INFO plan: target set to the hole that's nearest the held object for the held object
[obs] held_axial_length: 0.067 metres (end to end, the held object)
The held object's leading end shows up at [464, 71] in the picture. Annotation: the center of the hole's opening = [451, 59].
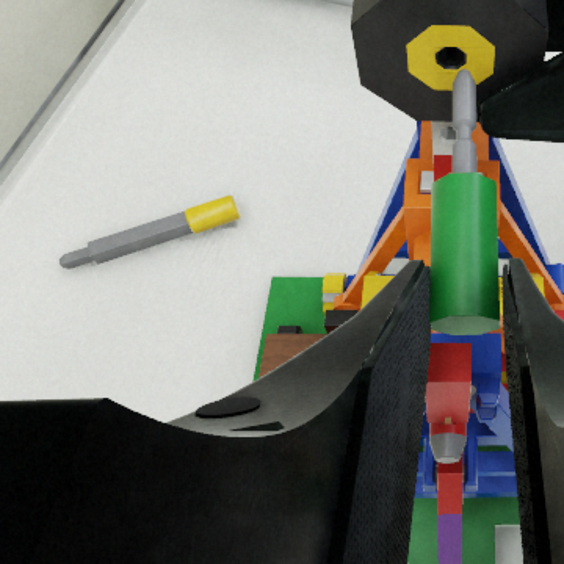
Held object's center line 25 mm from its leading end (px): [464, 157]
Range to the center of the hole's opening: 18.0 cm
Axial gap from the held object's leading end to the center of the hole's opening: 2.9 mm
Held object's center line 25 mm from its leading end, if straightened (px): [465, 148]
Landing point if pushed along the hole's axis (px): [464, 63]

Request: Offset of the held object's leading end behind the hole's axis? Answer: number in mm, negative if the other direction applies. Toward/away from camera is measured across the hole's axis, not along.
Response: 1.5

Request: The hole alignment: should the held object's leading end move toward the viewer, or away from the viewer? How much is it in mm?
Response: 1.5 mm toward

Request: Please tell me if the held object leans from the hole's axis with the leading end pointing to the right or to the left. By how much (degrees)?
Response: 1° right

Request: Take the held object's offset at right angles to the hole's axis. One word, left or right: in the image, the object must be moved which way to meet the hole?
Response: left

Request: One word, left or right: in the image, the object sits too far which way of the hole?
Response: right

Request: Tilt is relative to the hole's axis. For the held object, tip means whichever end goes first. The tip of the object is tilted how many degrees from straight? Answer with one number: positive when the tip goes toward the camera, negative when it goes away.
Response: +8°

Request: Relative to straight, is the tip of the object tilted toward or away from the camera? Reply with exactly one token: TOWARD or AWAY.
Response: TOWARD
